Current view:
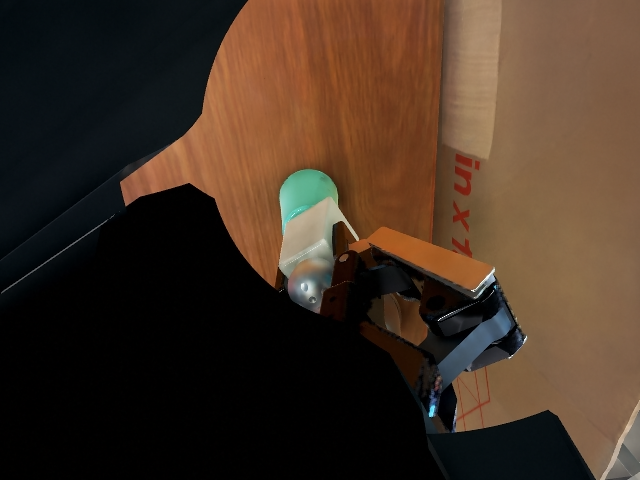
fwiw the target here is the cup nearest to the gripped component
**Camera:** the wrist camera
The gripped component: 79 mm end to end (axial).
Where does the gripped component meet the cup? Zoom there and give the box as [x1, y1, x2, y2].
[240, 160, 430, 350]
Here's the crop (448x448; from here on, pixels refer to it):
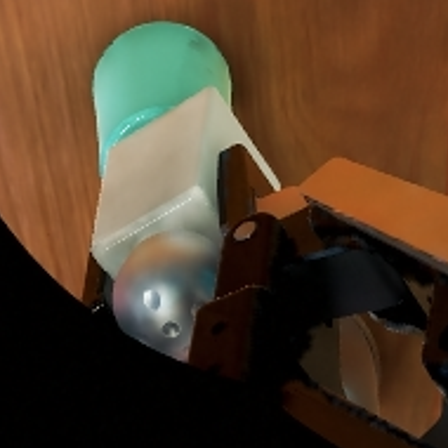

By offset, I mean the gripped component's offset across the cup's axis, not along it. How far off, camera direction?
3.0 mm too close to the camera.

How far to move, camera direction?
3.0 mm away from the camera.
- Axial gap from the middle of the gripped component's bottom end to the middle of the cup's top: 5.2 mm
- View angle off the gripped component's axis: 23.3°
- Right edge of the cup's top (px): [235, 164]
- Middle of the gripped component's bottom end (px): [194, 167]

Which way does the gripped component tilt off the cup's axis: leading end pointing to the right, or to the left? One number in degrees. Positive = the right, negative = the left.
6.5

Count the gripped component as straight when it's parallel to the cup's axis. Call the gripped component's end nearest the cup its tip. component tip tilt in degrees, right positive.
6.5

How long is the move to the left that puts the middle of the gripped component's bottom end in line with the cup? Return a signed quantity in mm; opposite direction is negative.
7.2
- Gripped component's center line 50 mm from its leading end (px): [181, 255]
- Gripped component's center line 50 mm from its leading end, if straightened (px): [208, 264]
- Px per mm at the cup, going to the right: 3.5

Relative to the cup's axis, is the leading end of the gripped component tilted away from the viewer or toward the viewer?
Away

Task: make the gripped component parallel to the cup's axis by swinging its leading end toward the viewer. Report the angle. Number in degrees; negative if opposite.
3.4
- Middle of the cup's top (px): [168, 171]
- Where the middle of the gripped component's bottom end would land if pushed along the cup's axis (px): [193, 159]

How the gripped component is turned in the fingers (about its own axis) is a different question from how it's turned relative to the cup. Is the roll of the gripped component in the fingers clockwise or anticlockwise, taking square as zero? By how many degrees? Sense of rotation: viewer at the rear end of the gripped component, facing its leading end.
Anticlockwise, 0.8°
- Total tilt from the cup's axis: 7.4°
